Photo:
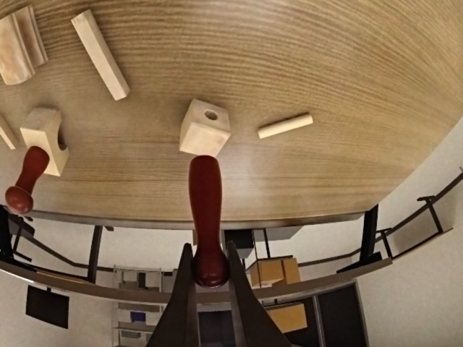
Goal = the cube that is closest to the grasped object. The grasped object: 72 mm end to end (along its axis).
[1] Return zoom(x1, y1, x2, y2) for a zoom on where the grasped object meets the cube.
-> zoom(90, 70, 360, 340)
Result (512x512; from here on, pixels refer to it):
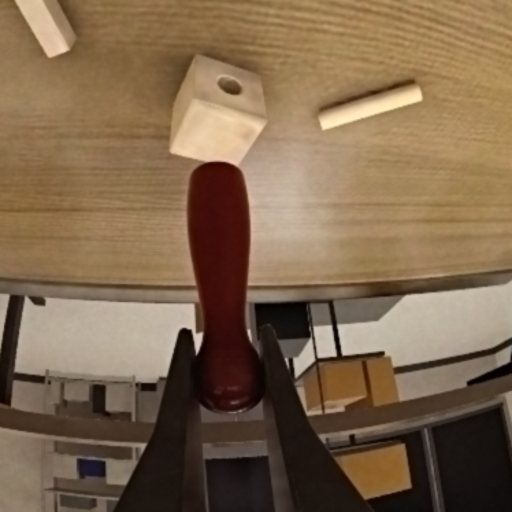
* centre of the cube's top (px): (216, 138)
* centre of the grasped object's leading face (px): (216, 178)
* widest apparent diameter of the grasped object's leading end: 55 px
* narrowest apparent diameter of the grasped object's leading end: 36 px
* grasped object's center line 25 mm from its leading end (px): (219, 246)
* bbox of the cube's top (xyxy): [168, 99, 268, 170]
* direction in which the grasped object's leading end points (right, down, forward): [-0.10, -0.79, 0.60]
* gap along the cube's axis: 25.7 mm
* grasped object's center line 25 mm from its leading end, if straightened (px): (218, 247)
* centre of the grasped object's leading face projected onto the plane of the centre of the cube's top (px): (216, 123)

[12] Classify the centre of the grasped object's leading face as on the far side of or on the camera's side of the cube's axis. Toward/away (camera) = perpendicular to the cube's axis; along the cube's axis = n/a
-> camera's side

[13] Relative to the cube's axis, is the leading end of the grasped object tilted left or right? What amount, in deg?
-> 1 degree left
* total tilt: 1 degree
